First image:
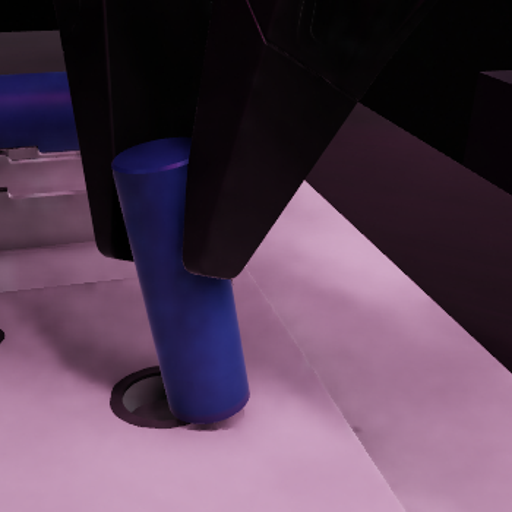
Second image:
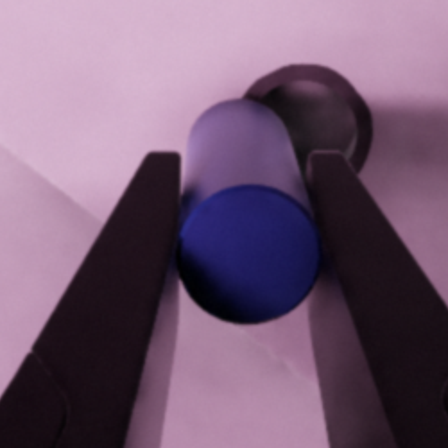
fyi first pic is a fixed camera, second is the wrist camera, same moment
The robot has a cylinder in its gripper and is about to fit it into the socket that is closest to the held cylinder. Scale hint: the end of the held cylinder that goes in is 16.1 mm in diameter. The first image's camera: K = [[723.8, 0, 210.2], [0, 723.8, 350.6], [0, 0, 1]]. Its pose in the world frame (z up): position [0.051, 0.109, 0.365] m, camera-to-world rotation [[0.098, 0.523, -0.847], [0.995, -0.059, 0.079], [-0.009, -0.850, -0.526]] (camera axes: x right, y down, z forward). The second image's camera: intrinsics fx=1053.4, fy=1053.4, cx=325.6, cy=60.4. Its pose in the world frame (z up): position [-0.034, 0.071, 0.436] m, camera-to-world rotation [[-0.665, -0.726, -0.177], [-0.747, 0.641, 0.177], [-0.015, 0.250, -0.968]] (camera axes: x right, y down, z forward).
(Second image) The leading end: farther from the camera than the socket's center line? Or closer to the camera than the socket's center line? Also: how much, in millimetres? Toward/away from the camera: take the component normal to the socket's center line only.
Farther, 4.0 mm

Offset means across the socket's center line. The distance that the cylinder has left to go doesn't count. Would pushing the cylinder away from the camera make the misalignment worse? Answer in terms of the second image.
Yes

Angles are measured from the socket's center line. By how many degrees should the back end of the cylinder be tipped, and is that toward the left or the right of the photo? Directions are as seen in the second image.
5.5°, toward the left.

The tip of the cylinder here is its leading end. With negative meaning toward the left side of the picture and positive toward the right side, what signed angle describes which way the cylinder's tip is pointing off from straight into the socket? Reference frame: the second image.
-5.5°

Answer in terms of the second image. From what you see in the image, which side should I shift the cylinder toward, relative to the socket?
The right

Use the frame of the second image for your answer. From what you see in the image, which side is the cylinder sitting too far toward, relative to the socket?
The left

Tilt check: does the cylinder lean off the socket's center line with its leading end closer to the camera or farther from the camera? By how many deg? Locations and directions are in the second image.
Farther, 7.1 degrees

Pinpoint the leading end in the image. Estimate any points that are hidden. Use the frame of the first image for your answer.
[209, 400]

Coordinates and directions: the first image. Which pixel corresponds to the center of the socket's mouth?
[164, 394]

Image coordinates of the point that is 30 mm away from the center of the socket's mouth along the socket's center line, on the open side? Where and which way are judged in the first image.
[157, 258]

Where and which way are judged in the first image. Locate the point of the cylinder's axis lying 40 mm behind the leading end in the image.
[170, 208]

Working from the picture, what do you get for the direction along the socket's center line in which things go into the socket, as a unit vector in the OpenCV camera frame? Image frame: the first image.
[0.01, 0.85, 0.53]

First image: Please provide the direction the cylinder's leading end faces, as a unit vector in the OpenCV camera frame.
[0.16, 0.83, 0.53]

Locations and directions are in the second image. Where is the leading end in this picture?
[238, 148]

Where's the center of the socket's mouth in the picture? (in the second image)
[302, 133]

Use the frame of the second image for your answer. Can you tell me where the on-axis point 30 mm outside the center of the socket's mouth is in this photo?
[294, 207]

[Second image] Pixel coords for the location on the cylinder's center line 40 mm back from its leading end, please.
[246, 227]

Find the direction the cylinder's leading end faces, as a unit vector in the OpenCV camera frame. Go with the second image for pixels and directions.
[-0.10, -0.15, 0.98]

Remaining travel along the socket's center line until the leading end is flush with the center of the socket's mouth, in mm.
1.6 mm

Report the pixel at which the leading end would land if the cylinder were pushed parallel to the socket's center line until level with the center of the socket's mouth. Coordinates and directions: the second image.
[239, 145]

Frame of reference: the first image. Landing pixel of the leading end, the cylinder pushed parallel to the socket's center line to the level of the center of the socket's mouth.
[209, 406]
